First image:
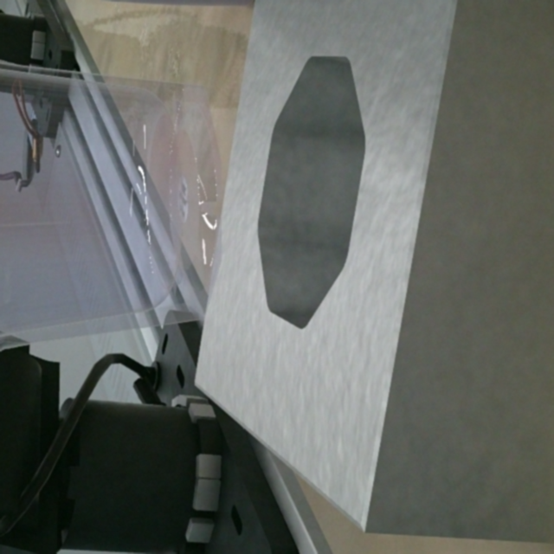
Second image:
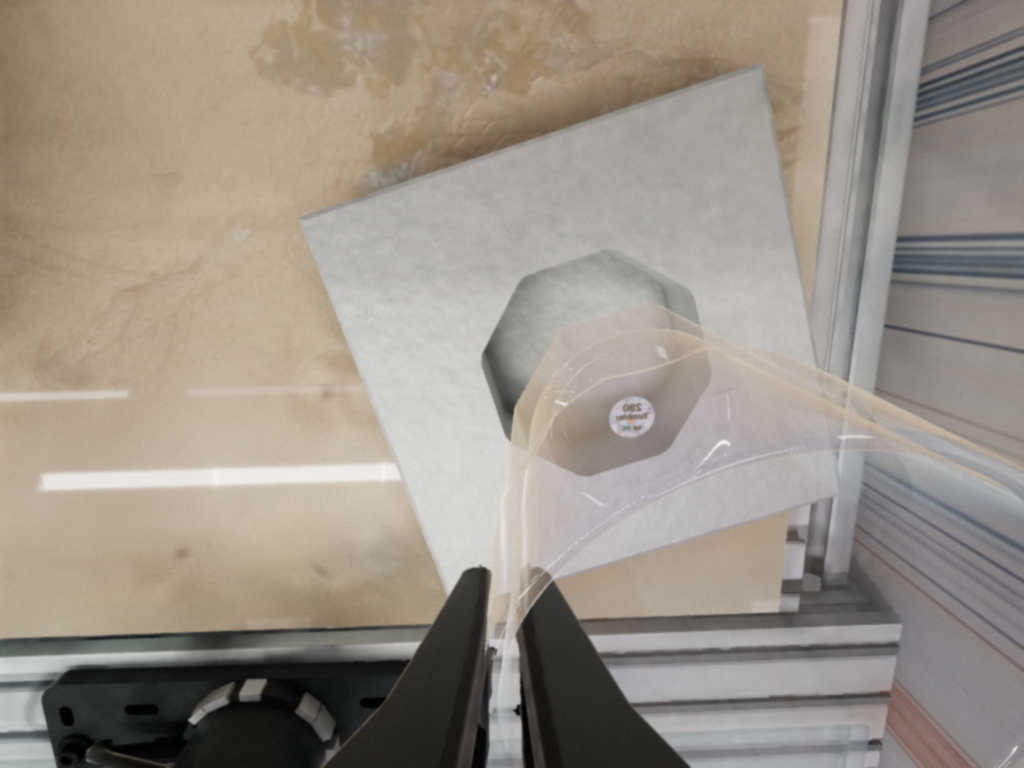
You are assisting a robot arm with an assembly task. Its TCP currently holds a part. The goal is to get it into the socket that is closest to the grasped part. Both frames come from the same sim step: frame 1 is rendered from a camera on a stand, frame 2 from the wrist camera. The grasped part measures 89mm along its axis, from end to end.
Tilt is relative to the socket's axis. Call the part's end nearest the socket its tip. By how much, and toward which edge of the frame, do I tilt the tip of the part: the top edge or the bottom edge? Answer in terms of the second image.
9.4° toward the bottom edge
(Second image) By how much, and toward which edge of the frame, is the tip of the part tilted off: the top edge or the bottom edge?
9.4° toward the top edge
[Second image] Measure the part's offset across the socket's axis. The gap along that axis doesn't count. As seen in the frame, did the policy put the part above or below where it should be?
Below
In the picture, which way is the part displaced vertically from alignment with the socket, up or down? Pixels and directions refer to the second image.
Down
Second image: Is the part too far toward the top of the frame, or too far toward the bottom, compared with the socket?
Too far toward the bottom
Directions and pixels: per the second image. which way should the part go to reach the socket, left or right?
left
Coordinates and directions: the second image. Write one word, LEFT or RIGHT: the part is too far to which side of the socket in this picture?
RIGHT
